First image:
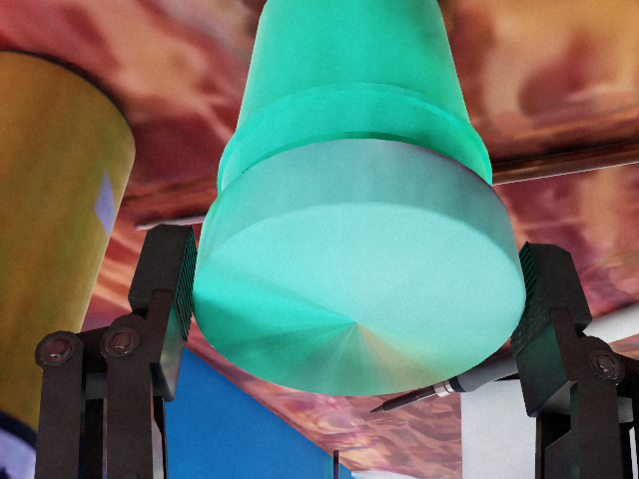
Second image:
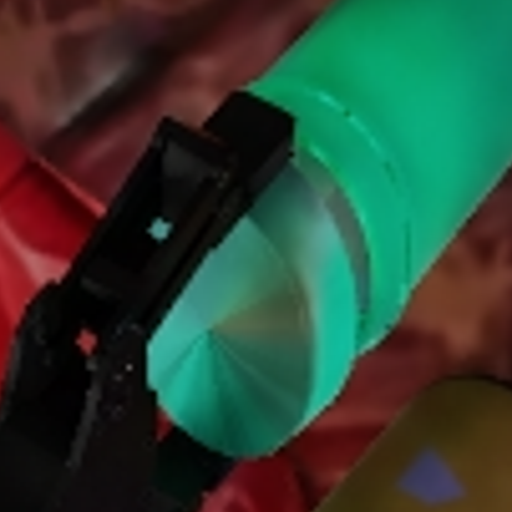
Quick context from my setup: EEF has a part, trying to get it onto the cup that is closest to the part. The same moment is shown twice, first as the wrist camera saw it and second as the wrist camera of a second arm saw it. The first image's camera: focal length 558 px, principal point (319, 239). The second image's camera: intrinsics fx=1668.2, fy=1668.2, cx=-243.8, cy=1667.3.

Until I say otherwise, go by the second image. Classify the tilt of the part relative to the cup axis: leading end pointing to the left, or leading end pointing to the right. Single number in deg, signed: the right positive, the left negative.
4
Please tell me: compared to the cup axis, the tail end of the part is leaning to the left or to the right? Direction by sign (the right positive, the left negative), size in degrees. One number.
-4
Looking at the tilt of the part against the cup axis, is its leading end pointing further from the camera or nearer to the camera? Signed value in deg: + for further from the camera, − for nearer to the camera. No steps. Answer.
-2
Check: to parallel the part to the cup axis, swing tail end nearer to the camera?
Yes
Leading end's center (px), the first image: (354, 262)
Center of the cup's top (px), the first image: (353, 230)
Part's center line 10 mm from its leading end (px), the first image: (355, 299)
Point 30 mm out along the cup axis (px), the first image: (355, 352)
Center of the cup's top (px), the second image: (277, 258)
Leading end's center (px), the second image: (251, 284)
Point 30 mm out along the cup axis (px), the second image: (199, 349)
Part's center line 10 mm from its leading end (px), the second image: (223, 313)
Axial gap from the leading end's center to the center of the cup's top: 9.1 mm
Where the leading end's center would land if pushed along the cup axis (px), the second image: (275, 257)
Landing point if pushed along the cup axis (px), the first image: (353, 228)
